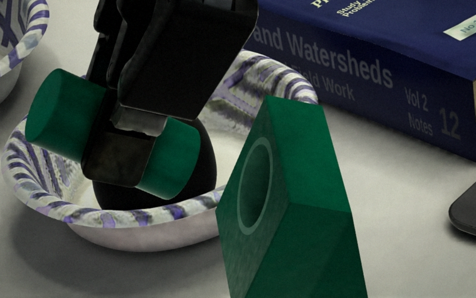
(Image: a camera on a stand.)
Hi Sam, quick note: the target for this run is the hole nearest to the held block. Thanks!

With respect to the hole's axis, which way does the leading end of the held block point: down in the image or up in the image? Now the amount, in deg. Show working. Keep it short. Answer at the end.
Leading end at x=180, y=164
50 mm back along its center line: x=62, y=113
If it were straight, that would be at x=49, y=140
The difference has a component of 29.0 px up in the image
At about 2.77 px/mm, that's 29.0 / 2.77 = 10.5 mm
Its tail end leans asin(10.5 / 50) = 12° that way, so its leading end points down in the image
Answer: 12 degrees down

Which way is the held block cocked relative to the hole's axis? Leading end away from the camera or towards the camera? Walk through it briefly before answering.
If it were straight, the held block would be seen about 74° from end-on
It's seen about 68° from end-on
Its tail end leans 74 - 68 = 6° towards the camera, so its leading end points away from the camera
Answer: away

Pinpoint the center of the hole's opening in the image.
x=254, y=185

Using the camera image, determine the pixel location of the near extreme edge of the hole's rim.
x=268, y=188

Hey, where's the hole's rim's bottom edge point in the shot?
x=247, y=227

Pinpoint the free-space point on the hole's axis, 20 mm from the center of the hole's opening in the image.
x=204, y=176

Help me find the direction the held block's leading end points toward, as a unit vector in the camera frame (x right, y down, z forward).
[0.84, 0.37, 0.40]

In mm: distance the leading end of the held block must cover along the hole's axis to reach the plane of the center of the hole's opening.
30.5 mm

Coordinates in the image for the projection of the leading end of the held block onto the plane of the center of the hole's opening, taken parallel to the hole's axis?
x=257, y=177

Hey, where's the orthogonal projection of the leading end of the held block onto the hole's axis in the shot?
x=178, y=172
